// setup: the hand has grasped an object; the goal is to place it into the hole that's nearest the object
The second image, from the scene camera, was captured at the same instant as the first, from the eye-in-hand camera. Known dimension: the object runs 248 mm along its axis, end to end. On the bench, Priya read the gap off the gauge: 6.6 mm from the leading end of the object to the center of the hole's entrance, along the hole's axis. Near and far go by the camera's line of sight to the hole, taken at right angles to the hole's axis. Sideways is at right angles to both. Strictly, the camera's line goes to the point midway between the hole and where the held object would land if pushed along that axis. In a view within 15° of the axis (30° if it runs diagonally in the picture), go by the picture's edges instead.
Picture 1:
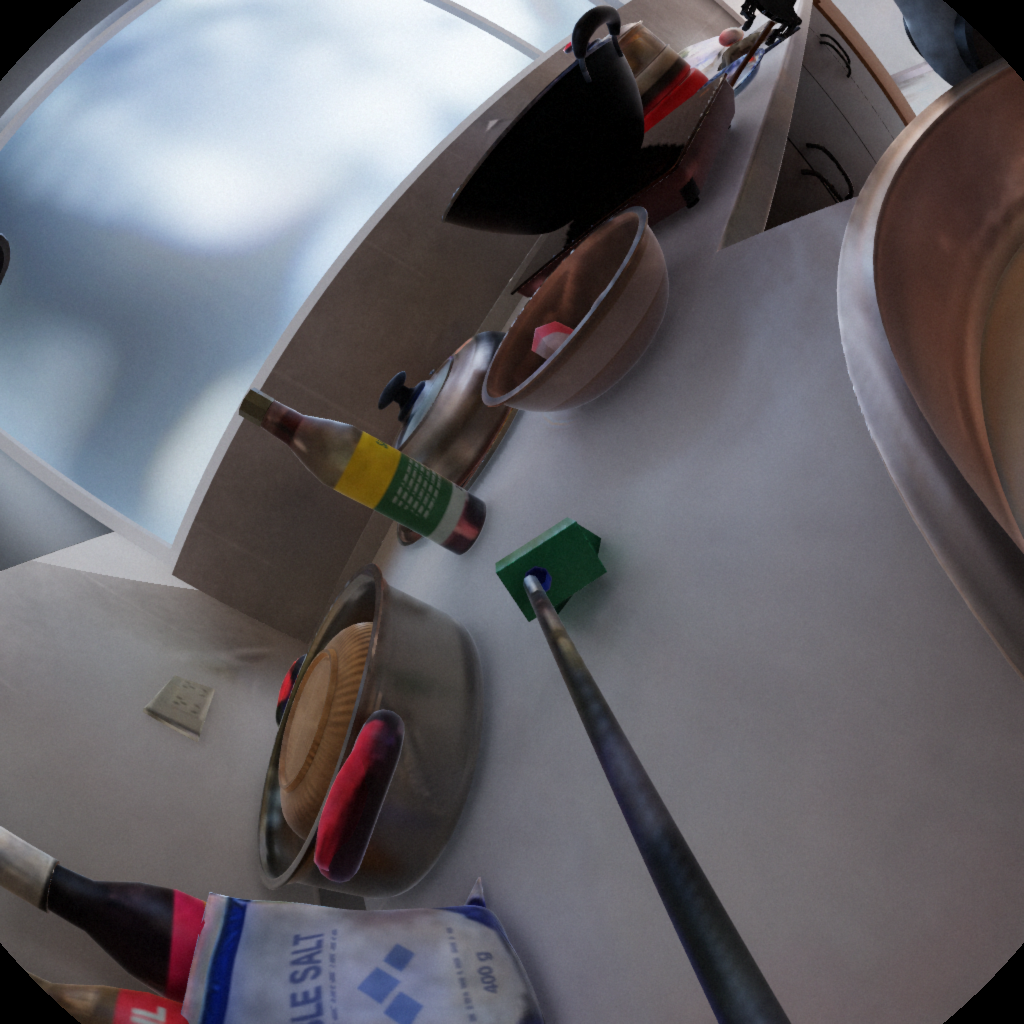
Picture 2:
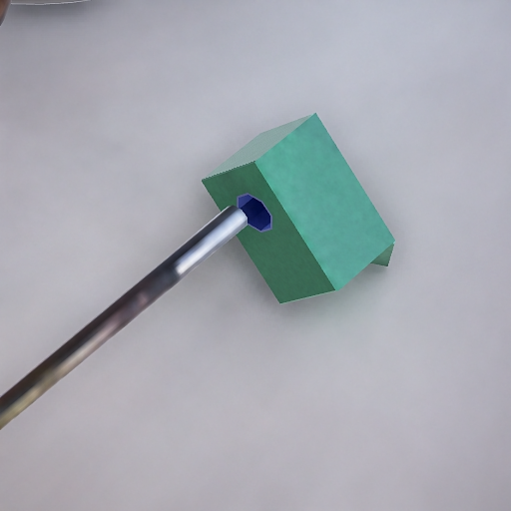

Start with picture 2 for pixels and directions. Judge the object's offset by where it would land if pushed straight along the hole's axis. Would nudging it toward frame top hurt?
Yes
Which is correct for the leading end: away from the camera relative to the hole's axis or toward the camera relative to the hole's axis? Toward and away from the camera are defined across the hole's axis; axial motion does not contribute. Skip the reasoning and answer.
toward
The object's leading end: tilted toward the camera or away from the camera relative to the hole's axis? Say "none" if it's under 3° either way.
none
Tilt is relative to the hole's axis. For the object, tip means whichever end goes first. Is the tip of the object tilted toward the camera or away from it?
toward
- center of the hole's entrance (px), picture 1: [537, 580]
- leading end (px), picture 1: [531, 583]
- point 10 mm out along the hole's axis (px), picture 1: [539, 585]
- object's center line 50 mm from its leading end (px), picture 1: [546, 614]
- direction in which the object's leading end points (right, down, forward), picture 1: [-0.07, -0.08, 0.99]
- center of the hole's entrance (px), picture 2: [254, 212]
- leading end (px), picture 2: [238, 214]
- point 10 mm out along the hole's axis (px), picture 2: [232, 230]
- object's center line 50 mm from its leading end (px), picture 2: [120, 313]
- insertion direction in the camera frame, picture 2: [0.65, -0.54, 0.53]
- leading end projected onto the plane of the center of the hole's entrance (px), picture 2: [253, 202]
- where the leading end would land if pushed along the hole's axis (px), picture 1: [529, 580]
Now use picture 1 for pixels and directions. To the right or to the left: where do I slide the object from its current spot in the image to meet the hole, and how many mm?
To the right, 3.9 mm
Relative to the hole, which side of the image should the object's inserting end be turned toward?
Right
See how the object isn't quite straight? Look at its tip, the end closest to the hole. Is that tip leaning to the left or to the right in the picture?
Left
